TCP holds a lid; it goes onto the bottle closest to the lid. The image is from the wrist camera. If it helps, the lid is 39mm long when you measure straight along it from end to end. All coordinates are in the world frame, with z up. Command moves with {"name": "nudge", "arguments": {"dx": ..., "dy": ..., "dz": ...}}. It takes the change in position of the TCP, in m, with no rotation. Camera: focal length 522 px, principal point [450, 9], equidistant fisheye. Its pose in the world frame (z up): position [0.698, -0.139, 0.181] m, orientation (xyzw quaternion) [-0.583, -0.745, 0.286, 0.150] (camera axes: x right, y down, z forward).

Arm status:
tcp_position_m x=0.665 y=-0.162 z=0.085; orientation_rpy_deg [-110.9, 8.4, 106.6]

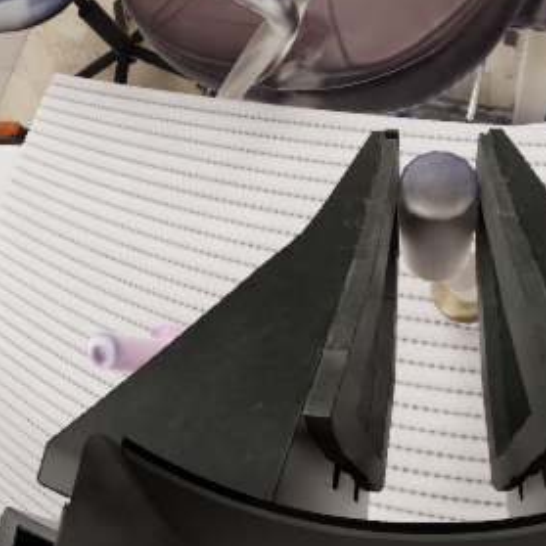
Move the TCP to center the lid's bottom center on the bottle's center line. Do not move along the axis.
{"name": "nudge", "arguments": {"dx": 0.000, "dy": 0.004, "dz": 0.000}}
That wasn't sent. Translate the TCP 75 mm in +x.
{"name": "nudge", "arguments": {"dx": 0.075, "dy": 0.000, "dz": 0.000}}
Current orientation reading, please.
[-110.9, 8.4, 106.6]
